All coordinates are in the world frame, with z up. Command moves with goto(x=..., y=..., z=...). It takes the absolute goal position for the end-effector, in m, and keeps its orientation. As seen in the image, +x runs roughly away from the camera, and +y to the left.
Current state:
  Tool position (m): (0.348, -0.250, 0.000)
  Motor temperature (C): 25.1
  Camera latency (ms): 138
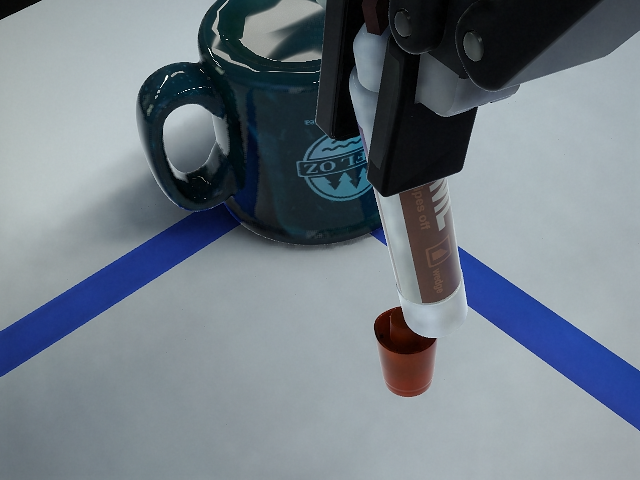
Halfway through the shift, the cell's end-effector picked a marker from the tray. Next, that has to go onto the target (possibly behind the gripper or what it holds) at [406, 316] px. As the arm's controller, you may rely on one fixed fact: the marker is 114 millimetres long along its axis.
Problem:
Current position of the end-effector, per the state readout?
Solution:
(0.348, -0.250, 0.000)
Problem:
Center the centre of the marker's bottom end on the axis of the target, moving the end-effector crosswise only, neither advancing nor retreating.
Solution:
goto(x=0.351, y=-0.242, z=0.000)
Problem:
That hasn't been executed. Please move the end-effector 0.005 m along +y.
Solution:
goto(x=0.348, y=-0.245, z=0.000)
